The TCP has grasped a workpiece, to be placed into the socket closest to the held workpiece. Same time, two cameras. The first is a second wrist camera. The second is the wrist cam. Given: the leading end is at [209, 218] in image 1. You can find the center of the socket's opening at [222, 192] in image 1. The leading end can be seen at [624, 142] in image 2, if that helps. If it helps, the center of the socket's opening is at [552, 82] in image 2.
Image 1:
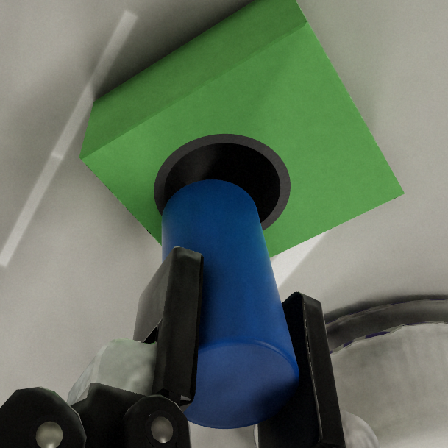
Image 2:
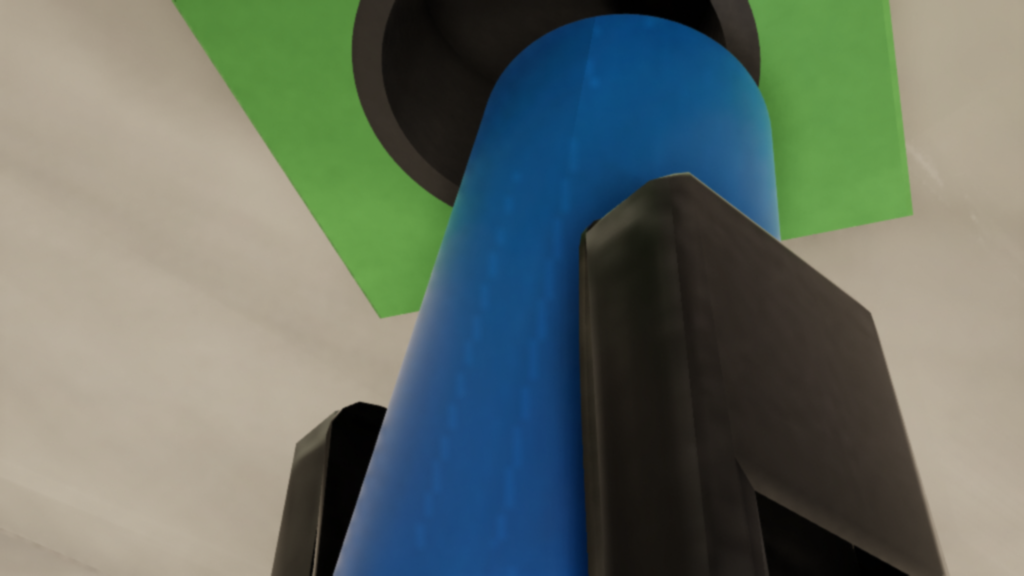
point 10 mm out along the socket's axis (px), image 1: [224, 213]
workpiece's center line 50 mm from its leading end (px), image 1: [226, 347]
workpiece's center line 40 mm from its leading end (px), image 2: [587, 445]
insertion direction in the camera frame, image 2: [0.10, -0.70, 0.70]
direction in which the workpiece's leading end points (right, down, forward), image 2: [0.15, -0.67, 0.73]
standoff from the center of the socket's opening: 1.7 mm
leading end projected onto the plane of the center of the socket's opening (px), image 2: [624, 132]
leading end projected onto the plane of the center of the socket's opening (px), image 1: [209, 215]

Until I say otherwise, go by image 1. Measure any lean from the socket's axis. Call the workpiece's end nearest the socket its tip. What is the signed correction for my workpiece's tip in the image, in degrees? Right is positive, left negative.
2°

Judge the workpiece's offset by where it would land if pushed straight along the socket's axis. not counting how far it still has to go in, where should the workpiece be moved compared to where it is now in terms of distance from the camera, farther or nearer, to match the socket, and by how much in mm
nearer, 8.5 mm

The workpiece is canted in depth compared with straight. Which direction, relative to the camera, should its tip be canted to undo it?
Toward the camera

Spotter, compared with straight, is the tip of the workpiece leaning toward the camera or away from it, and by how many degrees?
Away from the camera, 3°

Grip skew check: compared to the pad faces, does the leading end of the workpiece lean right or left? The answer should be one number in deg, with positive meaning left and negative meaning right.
1

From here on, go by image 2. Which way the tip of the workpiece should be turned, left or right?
It should be turned to the left.

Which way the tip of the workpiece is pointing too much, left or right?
It points too much to the right.

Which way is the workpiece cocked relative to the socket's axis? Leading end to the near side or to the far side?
far side

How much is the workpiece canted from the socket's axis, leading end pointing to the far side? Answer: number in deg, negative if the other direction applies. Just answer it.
3
